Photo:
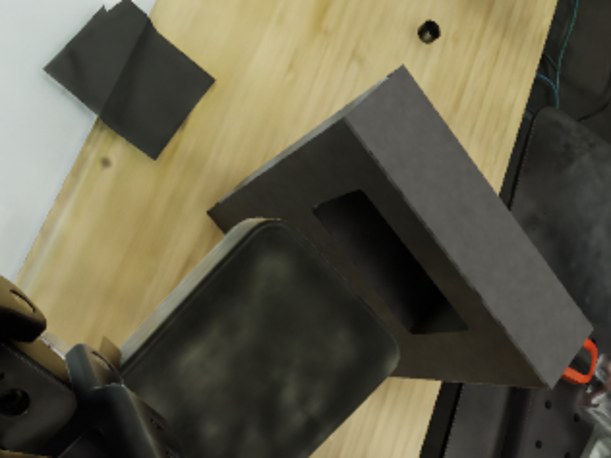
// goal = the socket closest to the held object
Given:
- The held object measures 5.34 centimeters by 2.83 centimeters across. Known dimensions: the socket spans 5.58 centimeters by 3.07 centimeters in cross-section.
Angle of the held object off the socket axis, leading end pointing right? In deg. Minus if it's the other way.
1

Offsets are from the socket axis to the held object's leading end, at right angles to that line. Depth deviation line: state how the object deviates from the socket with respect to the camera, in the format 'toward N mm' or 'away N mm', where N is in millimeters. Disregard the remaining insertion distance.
toward 18.5 mm

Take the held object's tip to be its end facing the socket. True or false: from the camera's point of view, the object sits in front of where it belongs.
True

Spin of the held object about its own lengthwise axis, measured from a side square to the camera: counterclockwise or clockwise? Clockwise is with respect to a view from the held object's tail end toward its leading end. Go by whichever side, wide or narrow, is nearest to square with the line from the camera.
Clockwise

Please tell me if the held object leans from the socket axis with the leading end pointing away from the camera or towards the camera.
Towards

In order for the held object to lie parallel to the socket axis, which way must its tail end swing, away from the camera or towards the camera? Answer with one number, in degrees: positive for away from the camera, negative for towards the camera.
-15

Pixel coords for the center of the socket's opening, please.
(387, 267)

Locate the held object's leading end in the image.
(332, 274)

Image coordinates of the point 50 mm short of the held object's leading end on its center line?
(200, 410)

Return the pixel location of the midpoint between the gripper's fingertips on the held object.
(161, 436)

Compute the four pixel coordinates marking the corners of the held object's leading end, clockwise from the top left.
(264, 215), (287, 211), (408, 340), (368, 325)

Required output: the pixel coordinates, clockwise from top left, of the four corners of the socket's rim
(309, 208), (359, 185), (472, 332), (410, 334)

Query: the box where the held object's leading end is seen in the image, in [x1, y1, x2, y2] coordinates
[264, 211, 408, 340]

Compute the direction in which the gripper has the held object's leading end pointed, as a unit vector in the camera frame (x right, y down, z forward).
[0.70, -0.71, 0.10]

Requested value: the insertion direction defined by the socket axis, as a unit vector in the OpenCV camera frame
[0.66, -0.65, 0.36]

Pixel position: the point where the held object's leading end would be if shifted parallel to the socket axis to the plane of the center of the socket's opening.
(384, 221)
